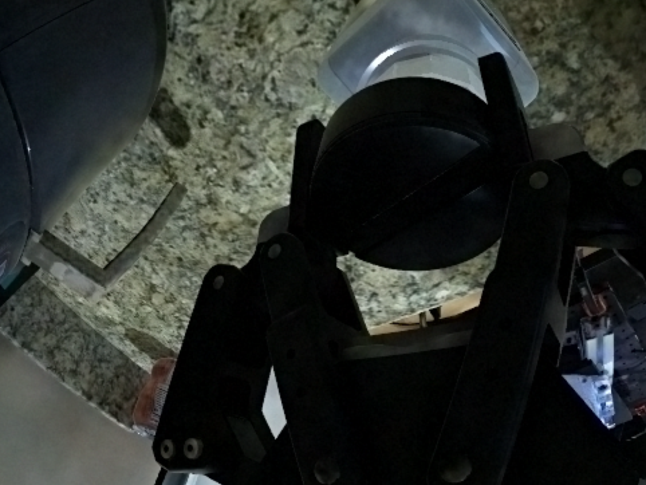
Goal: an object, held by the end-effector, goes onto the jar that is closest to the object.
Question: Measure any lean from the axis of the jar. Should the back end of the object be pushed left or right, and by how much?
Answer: Left, 2°
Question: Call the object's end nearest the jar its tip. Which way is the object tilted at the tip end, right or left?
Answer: Left
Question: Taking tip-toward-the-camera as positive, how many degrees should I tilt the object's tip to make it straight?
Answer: -7 degrees
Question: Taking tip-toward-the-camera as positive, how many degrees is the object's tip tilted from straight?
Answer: 7 degrees
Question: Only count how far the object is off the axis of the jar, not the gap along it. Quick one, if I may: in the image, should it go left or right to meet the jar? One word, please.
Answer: right
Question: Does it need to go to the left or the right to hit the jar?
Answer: right
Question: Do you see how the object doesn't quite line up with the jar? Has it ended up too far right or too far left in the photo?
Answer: It's ended up too far left.
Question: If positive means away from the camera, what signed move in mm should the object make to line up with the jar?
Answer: +5 mm
